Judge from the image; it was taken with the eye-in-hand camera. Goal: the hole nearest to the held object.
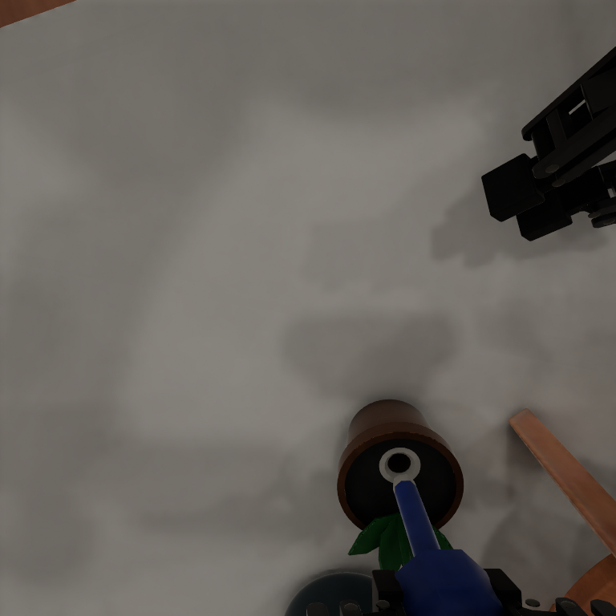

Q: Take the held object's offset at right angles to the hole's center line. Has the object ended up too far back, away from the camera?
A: No
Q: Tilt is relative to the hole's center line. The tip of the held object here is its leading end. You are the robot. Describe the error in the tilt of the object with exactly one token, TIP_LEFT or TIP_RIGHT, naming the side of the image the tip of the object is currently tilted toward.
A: TIP_LEFT
